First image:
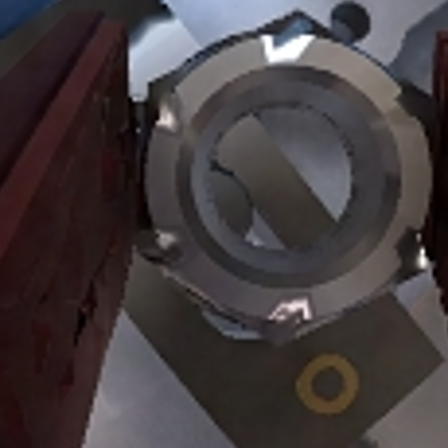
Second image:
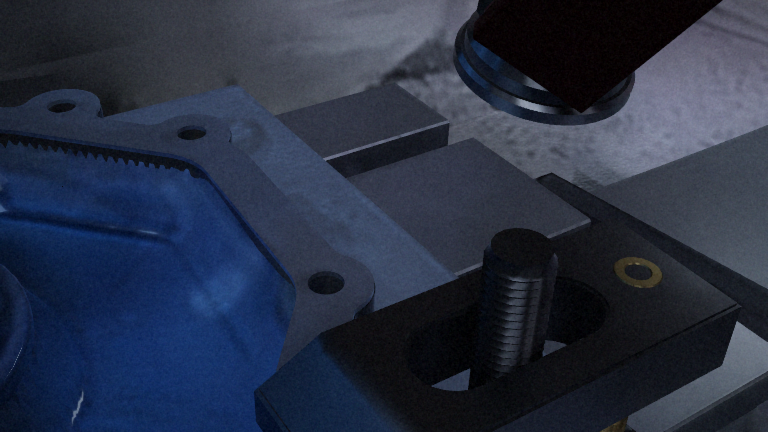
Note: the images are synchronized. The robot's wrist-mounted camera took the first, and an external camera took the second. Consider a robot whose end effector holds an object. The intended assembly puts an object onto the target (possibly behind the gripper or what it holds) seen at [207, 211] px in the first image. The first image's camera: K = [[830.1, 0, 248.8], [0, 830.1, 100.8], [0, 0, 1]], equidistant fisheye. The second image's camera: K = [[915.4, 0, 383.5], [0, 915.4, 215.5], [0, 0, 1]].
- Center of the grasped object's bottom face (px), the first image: (280, 178)
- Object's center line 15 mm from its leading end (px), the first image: (285, 177)
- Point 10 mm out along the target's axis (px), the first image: (215, 205)
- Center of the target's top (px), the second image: (522, 246)
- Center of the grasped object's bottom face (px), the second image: (542, 67)
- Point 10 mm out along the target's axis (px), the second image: (528, 204)
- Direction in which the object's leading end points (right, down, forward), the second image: [-0.12, 0.70, 0.70]
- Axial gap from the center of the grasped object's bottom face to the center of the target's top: 36.6 mm
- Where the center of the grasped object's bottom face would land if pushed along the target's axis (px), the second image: (518, 234)
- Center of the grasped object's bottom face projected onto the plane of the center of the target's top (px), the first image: (232, 206)

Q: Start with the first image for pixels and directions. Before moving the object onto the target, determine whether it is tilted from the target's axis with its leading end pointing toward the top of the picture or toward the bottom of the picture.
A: Up

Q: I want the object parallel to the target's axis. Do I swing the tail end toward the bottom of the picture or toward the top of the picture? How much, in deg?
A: 6.4° up

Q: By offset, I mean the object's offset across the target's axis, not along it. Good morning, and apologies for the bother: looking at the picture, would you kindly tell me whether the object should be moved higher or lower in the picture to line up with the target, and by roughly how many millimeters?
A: Lower, by 0.7 mm

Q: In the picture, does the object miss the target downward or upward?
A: It misses upward in the picture.
